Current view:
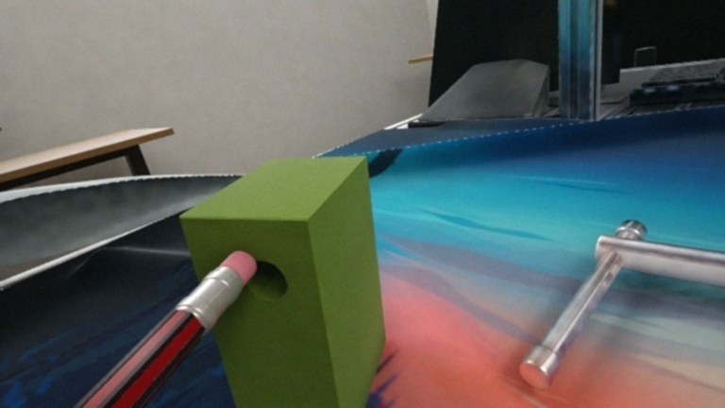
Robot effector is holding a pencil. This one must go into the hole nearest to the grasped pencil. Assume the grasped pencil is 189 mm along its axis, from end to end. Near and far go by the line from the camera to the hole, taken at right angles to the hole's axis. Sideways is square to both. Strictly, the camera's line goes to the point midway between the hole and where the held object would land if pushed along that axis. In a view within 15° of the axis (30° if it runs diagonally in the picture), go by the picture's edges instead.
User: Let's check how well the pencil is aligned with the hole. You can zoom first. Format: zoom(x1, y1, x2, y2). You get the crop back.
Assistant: zoom(170, 140, 370, 340)
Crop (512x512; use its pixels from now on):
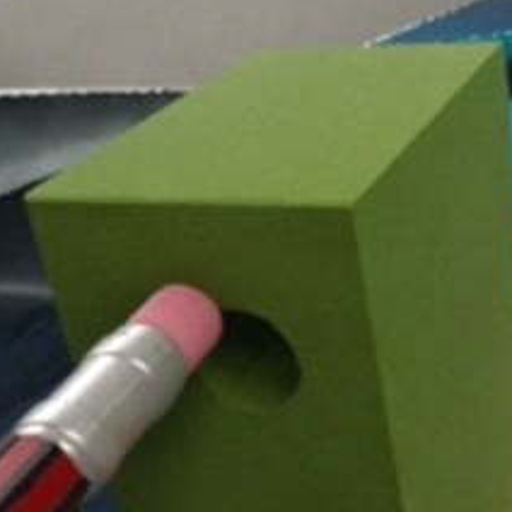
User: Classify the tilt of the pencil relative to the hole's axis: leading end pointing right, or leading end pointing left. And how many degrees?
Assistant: 2° left
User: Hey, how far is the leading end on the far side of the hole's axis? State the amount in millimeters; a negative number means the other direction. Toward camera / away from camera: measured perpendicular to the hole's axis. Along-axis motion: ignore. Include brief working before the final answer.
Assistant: Leading end at x=190, y=313, hole at x=244, y=362
Gap along the axis ≈ 0.9 mm
Pushed straight in, it lands at x=195, y=308
Its miss has a component of 7.3 px closer to the camera
Scale that way ≈ 7.81 px/mm
Offset = 7.3 / 7.81 = 0.9 mm
Answer: -0.9
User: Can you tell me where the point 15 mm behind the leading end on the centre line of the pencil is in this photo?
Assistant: x=97, y=415
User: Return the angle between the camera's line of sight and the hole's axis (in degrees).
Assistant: 45
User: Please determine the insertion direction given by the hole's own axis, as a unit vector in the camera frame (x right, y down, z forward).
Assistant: [0.27, -0.39, 0.88]
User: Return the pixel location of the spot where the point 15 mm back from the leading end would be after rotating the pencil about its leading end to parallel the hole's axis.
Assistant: x=94, y=407
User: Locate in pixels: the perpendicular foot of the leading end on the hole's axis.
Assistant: x=240, y=367
